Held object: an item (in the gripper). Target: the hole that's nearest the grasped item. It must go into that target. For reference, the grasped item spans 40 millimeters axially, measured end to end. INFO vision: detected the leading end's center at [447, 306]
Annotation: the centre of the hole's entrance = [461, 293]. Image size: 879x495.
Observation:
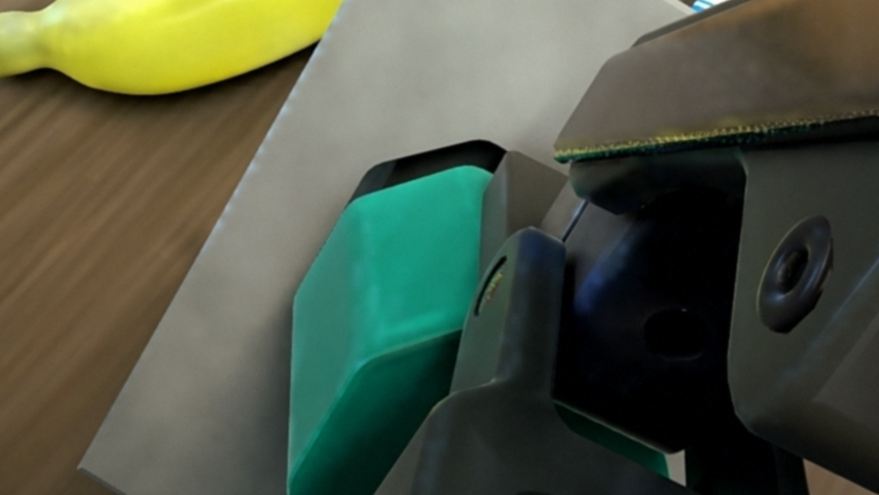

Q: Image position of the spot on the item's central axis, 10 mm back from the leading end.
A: [456, 345]

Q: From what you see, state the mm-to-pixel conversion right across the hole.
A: 7.2

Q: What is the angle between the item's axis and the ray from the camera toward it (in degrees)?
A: 29 degrees

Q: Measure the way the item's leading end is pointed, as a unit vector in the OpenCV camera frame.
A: [-0.22, -0.34, 0.92]

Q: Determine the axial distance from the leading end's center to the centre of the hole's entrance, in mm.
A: 7.4 mm

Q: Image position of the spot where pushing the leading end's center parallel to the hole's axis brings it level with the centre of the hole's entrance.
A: [457, 292]

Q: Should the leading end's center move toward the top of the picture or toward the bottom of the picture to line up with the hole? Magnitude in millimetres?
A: Down, 0.1 mm

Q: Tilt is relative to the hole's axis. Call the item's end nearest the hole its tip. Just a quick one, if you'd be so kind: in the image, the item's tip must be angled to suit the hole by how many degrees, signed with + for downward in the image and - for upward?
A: +14°

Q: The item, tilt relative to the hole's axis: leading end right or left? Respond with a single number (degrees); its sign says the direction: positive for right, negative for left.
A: -16

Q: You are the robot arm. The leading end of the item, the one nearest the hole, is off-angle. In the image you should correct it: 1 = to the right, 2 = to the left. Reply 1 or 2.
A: 1

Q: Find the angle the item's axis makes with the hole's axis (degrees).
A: 22 degrees
